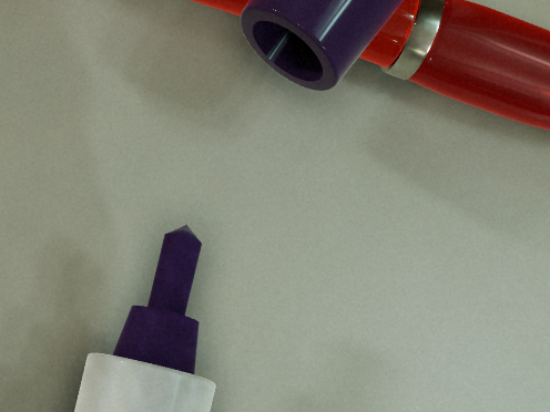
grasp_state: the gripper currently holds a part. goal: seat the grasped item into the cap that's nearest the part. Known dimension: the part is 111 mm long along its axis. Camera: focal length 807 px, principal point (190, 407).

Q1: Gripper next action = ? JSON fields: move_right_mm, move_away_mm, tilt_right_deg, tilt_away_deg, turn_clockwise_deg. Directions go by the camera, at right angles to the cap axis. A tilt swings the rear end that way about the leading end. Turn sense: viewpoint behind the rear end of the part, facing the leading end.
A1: {"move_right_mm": -2.0, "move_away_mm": 3.1, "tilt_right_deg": -21, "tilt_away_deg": 4, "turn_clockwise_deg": 0}
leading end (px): (186, 224)
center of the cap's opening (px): (287, 52)
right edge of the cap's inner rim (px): (321, 78)
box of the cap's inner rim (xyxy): [252, 20, 322, 81]
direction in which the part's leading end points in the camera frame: [0.23, -0.97, 0.01]
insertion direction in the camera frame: [0.57, -0.82, 0.00]
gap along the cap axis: 27.0 mm
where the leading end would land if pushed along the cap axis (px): (305, 52)
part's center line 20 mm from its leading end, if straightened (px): (98, 351)
